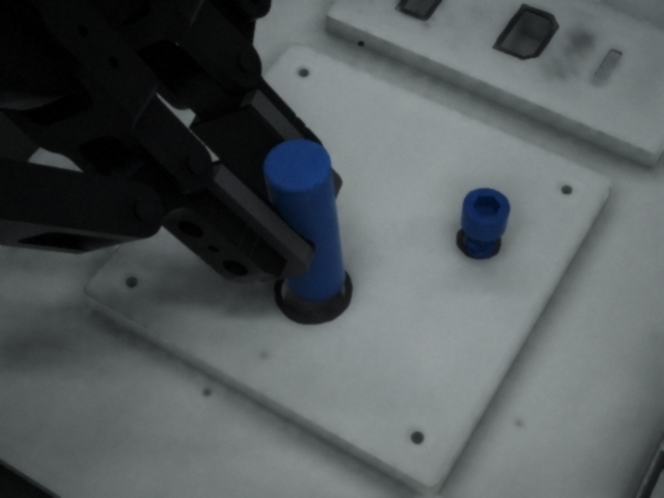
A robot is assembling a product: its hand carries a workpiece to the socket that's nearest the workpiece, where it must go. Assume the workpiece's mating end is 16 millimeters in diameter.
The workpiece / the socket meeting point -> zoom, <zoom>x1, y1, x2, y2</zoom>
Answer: <zoom>240, 170, 450, 380</zoom>
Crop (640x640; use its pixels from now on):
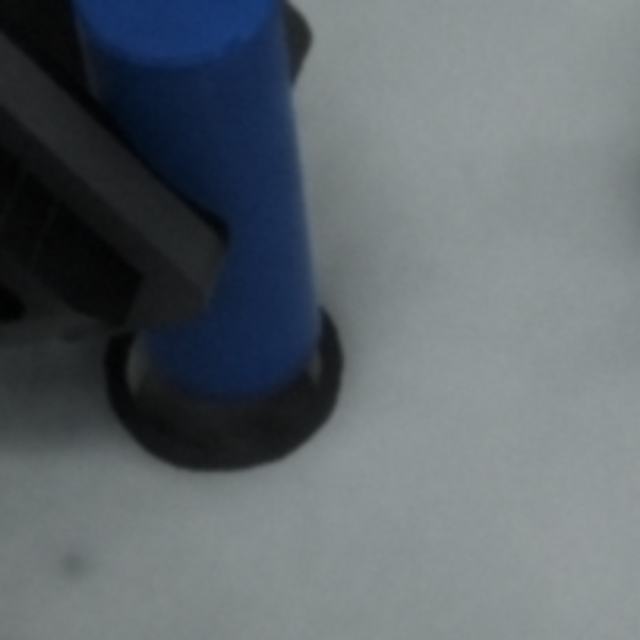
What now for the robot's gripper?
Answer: Tilt the workpiece's tail end 3.5° to the right, pivoting on its lower end. Shift the workpiece 1 mm to the left and 2 mm toward the viewer. Then slide it straight in.
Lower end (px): [232, 331]
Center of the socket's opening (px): [224, 367]
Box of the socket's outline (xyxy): [127, 286, 319, 451]
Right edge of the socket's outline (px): [321, 362]
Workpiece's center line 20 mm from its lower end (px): [211, 203]
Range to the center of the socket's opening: 30.2 cm
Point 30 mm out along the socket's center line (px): [213, 178]
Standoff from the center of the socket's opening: 3 mm
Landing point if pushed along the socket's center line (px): [233, 350]
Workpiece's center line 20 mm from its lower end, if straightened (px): [226, 206]
